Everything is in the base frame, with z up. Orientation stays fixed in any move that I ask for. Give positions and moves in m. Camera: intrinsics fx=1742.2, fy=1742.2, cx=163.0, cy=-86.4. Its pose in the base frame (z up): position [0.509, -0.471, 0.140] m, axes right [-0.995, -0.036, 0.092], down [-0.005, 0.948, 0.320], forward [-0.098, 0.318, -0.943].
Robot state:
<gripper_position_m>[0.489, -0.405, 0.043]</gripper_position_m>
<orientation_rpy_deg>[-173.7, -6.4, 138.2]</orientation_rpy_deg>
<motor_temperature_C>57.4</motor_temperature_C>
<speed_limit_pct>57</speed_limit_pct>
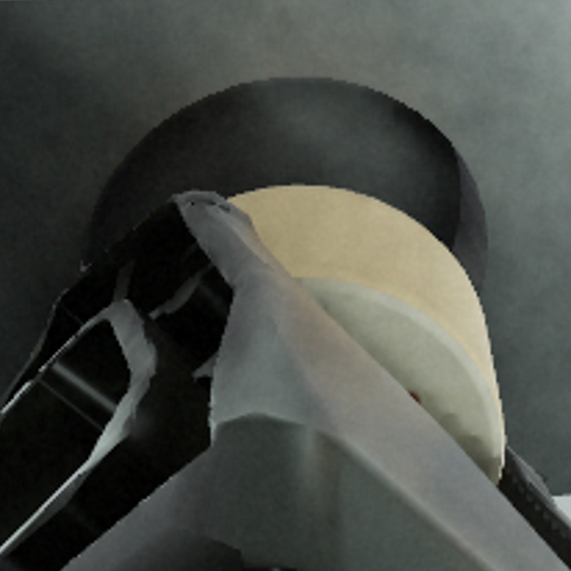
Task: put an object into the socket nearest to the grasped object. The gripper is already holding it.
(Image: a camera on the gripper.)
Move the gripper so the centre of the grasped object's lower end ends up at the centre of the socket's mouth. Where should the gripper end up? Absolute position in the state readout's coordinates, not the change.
[0.490, -0.408, 0.038]
